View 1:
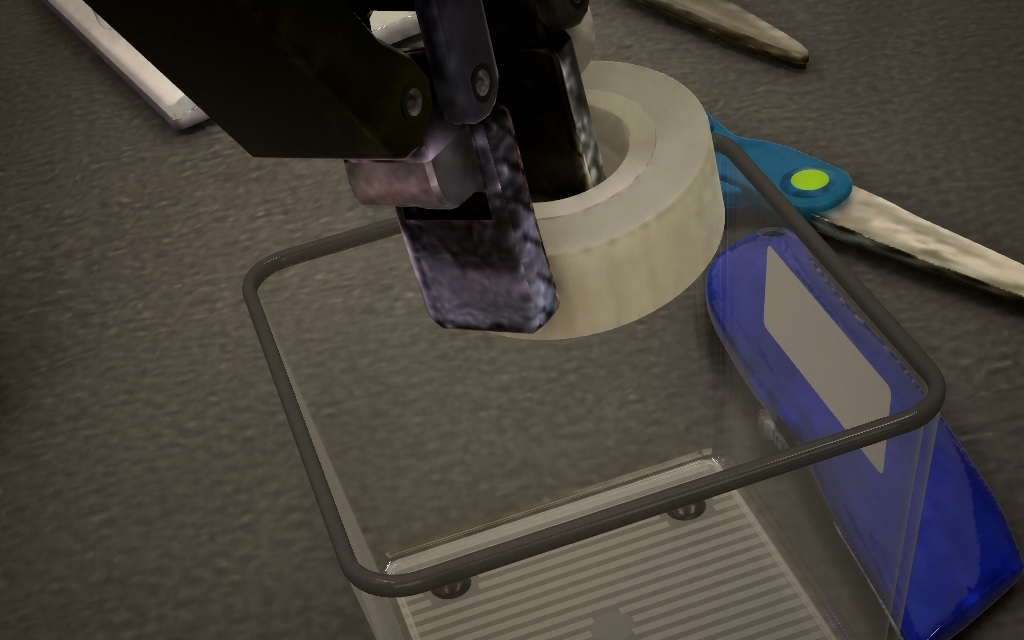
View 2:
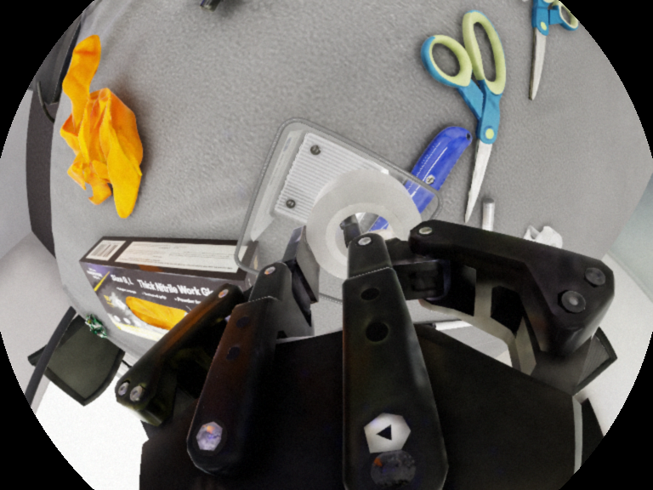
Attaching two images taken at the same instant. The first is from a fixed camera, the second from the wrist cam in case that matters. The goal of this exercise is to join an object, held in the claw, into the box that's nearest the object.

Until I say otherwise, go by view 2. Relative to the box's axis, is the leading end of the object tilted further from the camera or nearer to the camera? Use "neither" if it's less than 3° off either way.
neither
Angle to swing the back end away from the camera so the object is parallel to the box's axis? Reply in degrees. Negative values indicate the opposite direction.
0
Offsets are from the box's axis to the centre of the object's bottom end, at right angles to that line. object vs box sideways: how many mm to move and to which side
17.4 mm, left
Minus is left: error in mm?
17.4 mm
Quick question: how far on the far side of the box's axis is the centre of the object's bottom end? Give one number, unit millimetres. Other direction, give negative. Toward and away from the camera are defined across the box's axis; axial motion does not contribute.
-8.2
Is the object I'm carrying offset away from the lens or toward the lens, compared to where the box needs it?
It's offset toward the lens.
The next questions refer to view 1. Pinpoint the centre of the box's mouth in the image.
(563, 323)
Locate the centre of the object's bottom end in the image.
(574, 235)
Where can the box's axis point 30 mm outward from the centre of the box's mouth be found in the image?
(539, 175)
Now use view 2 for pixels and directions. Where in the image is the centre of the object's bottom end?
(363, 219)
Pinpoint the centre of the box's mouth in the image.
(334, 233)
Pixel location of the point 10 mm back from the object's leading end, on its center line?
(364, 229)
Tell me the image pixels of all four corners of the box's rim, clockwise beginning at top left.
(287, 116), (445, 200), (362, 309), (234, 264)
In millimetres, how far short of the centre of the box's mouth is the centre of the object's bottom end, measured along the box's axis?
5.3 mm
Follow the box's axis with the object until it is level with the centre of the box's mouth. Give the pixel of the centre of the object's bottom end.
(362, 215)
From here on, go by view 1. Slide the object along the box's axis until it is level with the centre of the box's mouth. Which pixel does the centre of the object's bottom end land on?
(577, 260)
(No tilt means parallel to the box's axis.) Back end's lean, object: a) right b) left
b
